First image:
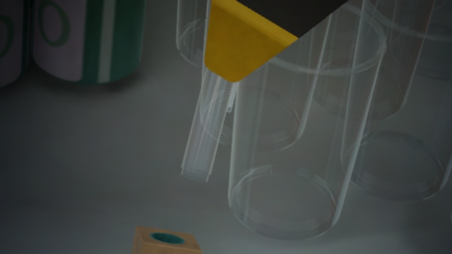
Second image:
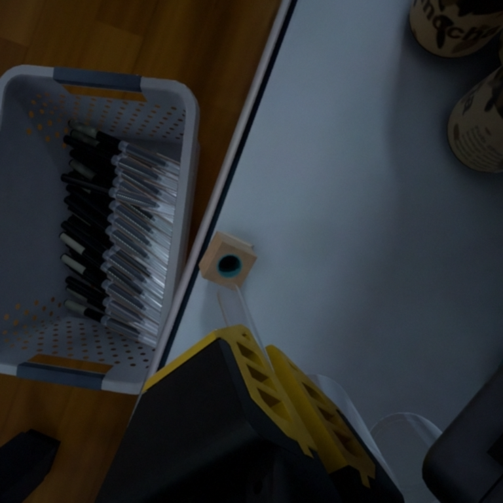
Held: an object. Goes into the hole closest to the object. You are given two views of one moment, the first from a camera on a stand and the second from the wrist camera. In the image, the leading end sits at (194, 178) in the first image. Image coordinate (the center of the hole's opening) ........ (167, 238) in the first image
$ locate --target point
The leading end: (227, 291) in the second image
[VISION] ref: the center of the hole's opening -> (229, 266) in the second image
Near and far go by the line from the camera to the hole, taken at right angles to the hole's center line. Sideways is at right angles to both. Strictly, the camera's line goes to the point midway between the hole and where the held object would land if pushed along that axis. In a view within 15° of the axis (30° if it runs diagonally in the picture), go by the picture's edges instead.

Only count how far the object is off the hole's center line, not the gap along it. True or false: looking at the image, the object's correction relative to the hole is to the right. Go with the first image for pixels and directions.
False
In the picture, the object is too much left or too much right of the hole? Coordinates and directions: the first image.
Too much right
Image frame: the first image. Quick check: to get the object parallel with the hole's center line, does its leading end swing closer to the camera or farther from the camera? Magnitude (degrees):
3.3° farther
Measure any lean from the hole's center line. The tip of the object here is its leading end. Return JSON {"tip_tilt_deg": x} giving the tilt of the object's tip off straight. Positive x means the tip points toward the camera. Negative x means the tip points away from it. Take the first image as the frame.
{"tip_tilt_deg": 3.3}
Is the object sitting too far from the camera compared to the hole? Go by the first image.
No
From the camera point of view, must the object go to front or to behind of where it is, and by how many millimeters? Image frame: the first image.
To behind, 2 mm
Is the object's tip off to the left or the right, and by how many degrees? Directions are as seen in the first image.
The left, 2.6°
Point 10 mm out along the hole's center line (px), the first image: (172, 214)
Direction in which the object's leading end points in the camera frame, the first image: [-0.24, 0.96, 0.12]
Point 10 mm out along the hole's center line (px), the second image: (232, 272)
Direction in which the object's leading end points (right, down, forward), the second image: [-0.23, -0.40, 0.89]
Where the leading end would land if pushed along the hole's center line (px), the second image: (219, 271)
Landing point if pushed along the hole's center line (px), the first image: (180, 242)
